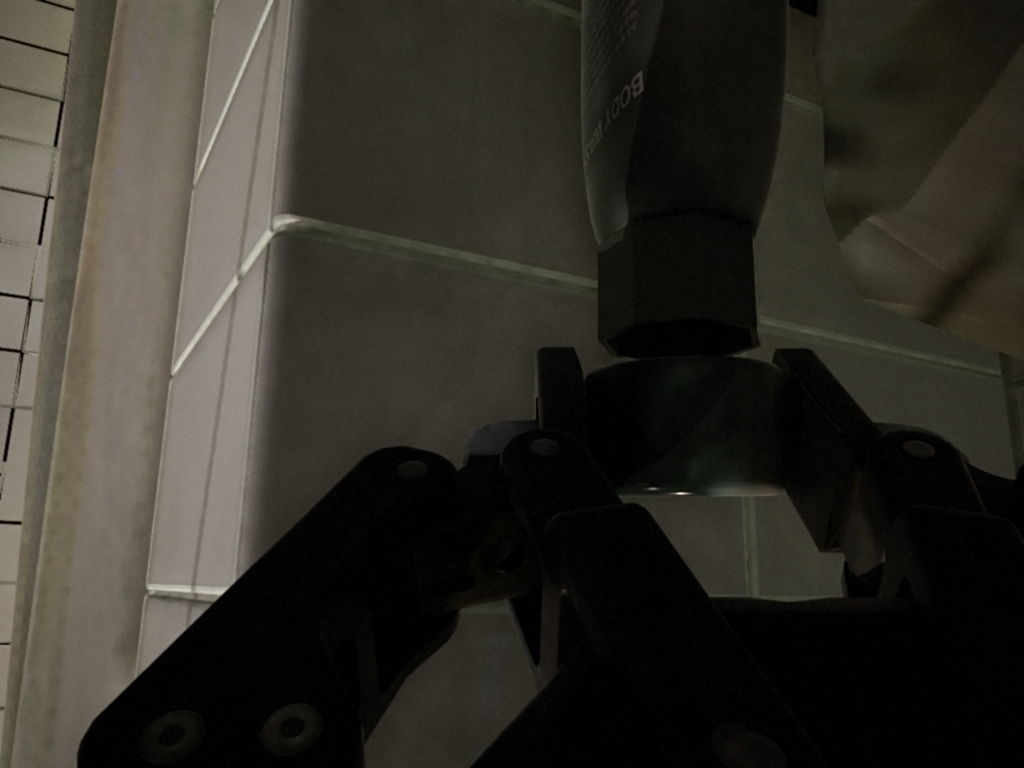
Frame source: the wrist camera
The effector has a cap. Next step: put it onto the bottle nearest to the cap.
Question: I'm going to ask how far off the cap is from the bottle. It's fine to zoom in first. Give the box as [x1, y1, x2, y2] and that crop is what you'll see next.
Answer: [530, 270, 830, 570]
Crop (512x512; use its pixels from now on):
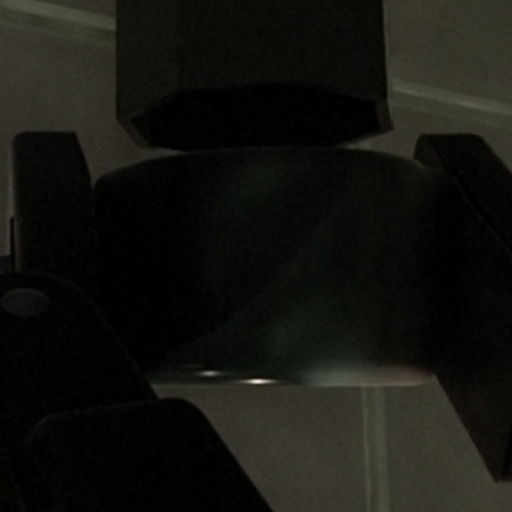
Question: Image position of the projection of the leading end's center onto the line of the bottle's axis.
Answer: [259, 181]
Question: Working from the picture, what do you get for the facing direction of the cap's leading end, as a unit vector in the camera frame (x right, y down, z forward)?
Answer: [0.00, -0.99, 0.11]
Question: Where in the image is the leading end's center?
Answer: [258, 168]
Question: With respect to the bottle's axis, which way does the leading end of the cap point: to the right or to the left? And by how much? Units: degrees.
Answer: 0°
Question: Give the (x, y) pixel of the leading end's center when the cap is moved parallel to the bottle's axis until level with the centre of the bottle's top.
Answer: [256, 111]
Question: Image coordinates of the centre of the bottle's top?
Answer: [257, 125]
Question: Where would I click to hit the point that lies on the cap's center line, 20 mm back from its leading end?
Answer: [263, 355]
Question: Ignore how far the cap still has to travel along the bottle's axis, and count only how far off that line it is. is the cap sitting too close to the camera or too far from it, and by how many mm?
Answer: too close to the camera, 5.5 mm
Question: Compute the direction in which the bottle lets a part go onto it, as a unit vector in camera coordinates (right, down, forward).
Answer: [0.02, -0.97, 0.24]
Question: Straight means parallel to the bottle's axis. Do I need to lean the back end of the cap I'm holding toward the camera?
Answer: Yes.
